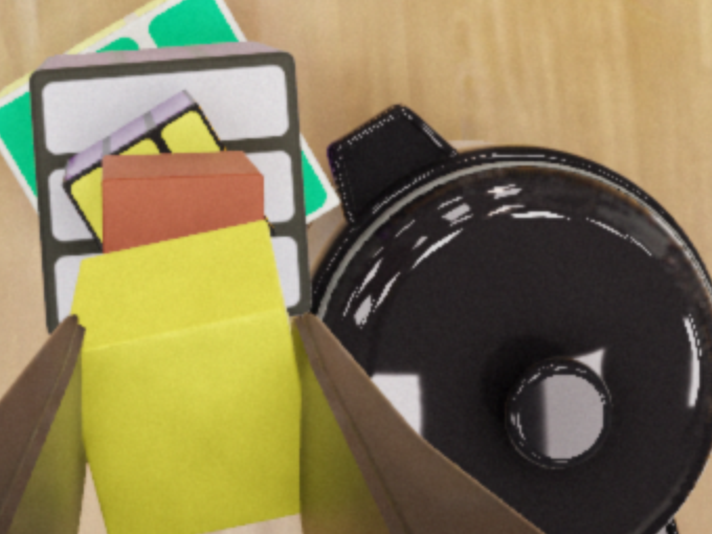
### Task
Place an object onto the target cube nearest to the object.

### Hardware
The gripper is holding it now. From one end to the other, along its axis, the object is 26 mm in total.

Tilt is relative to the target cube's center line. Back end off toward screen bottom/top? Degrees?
Toward screen bottom, 11°

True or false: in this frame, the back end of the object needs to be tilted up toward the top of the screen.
True

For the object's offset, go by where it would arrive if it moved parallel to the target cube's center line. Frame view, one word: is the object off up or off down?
down

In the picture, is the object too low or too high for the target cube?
It's too low in the picture.

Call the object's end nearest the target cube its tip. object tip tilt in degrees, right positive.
4

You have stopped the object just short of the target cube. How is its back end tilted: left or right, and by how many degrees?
Left, 4°

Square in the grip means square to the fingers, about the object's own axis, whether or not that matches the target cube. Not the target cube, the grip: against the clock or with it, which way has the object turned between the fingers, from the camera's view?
against

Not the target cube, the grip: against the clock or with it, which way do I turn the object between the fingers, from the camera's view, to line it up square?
with

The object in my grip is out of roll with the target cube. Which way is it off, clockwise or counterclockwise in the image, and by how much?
Counterclockwise, by 11°.
